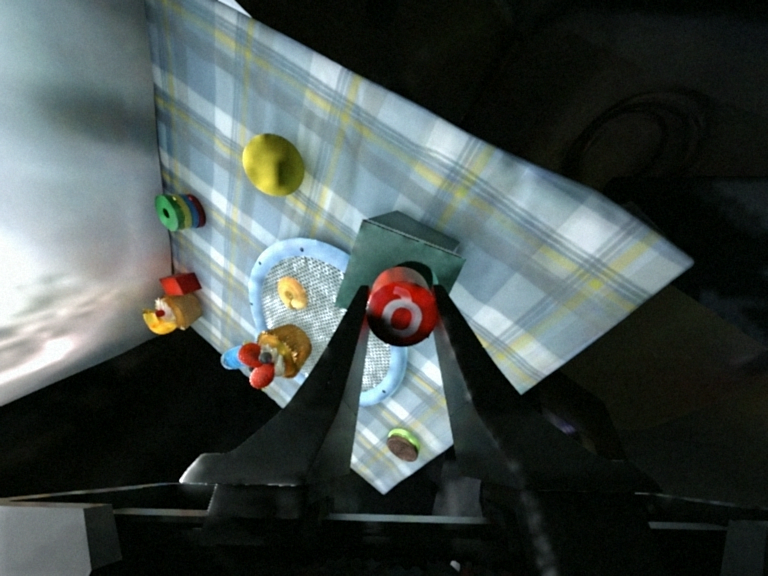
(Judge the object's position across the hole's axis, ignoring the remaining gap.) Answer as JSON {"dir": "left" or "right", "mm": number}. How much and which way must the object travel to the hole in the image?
{"dir": "right", "mm": 6}
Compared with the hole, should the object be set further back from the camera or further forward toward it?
Further back
